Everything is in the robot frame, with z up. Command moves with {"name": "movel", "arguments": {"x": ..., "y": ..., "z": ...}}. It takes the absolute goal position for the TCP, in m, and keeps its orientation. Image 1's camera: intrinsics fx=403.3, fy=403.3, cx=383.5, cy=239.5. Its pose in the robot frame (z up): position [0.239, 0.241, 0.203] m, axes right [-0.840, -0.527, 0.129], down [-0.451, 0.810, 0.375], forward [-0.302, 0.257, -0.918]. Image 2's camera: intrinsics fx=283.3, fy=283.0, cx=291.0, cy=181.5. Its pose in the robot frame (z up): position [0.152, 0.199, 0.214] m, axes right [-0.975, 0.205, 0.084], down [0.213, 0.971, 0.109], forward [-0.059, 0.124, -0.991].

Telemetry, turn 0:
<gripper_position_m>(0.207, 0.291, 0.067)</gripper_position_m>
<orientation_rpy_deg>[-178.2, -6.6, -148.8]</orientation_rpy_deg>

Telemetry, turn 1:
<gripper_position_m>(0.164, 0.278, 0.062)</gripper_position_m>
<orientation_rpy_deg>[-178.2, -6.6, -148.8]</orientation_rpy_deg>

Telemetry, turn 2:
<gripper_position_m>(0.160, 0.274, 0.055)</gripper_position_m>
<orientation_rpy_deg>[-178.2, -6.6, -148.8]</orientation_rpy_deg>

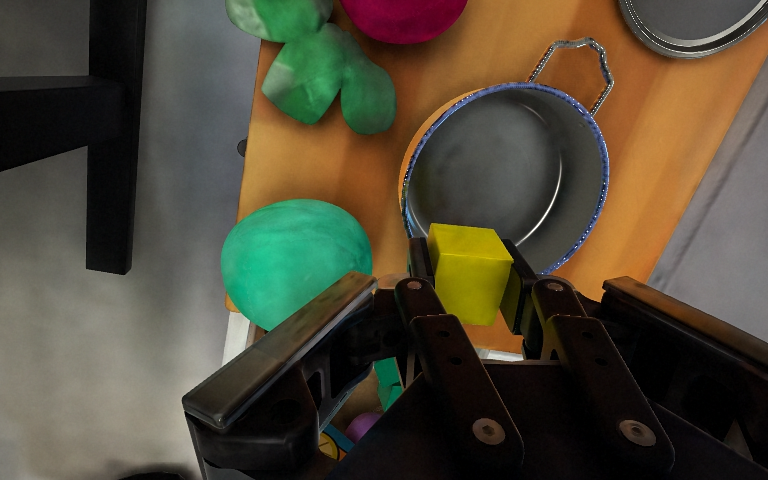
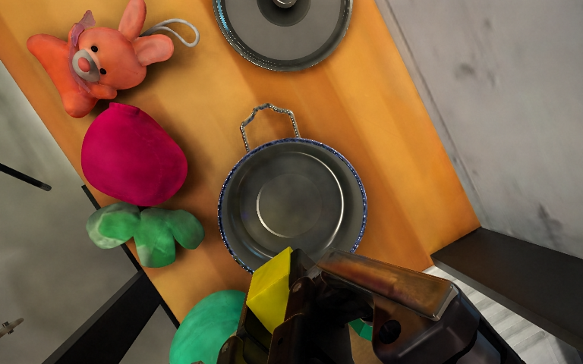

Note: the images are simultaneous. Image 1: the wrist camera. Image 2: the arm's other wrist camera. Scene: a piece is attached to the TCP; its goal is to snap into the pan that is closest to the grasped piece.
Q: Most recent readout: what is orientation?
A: [-178.2, -6.6, -148.8]

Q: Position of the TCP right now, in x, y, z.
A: (0.160, 0.274, 0.055)
